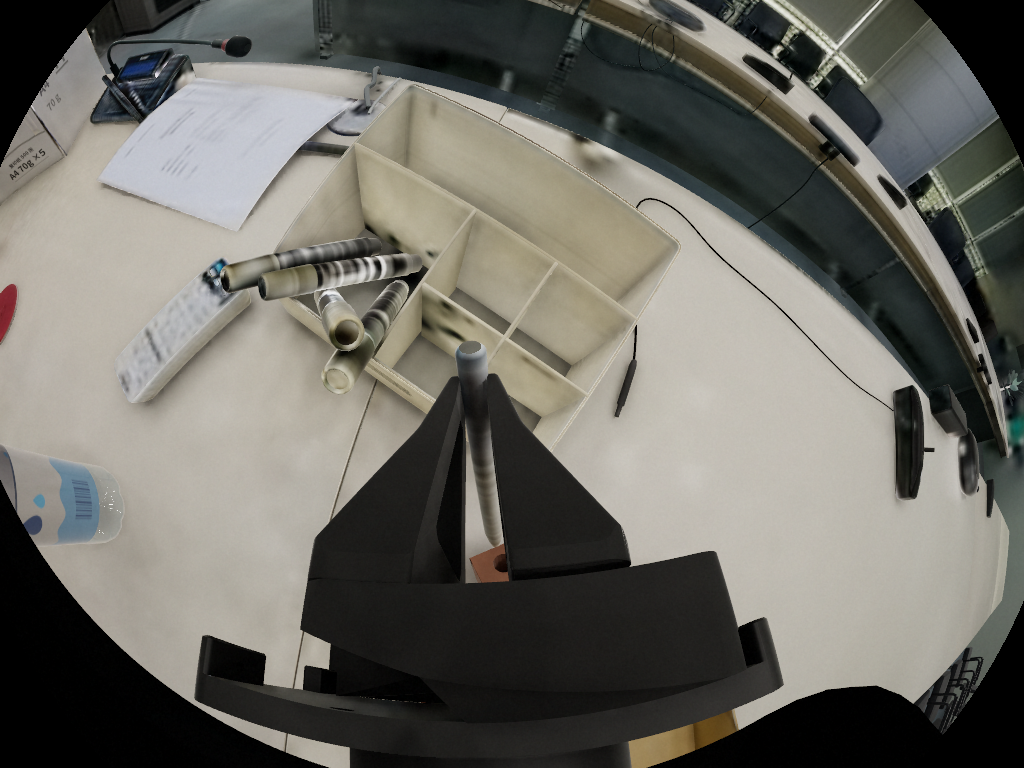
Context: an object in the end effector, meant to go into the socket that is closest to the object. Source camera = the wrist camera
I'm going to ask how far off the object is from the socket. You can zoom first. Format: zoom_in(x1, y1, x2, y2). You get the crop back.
zoom_in(450, 500, 550, 600)
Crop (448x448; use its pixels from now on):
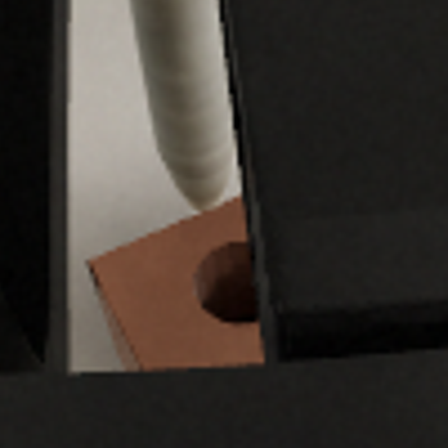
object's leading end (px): [204, 193]
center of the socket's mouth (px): [240, 282]
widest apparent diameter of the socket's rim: 93 px
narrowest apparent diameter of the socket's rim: 82 px
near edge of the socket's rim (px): [246, 324]
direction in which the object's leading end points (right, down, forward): [0.02, 0.75, 0.66]
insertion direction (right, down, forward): [0.03, 0.75, 0.66]
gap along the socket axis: 28 mm
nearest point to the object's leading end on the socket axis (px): [230, 203]
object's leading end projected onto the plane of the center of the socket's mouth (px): [216, 273]
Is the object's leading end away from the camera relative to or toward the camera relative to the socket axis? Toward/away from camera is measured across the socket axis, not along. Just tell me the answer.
away
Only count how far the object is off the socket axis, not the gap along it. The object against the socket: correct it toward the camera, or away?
toward the camera
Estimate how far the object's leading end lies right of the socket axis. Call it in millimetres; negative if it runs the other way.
-3
